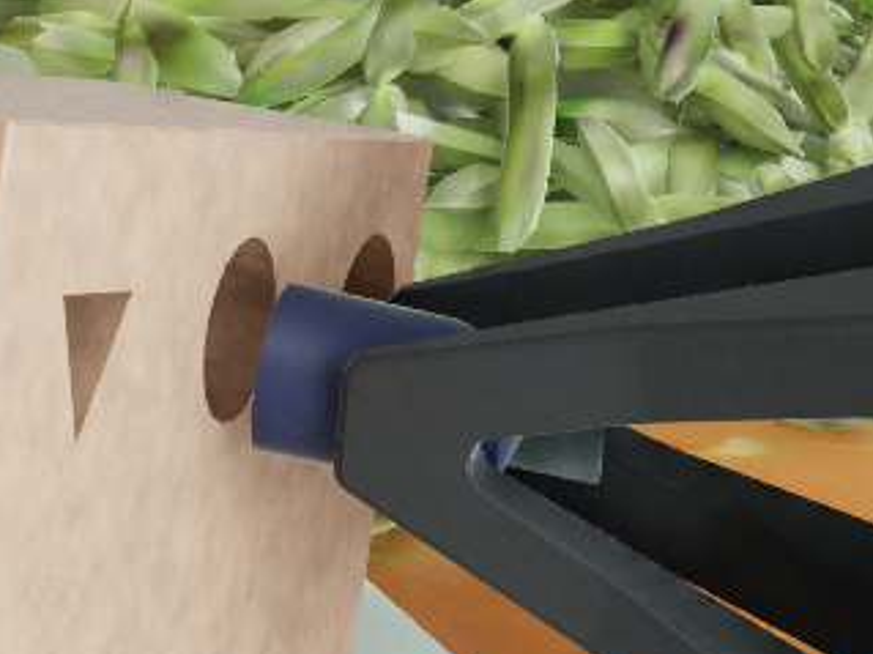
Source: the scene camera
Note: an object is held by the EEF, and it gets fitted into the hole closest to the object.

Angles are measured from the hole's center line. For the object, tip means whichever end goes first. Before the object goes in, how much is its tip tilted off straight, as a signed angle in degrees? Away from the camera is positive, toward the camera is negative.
-8°
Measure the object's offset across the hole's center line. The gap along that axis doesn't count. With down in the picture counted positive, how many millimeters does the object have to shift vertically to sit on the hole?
-3.1 mm
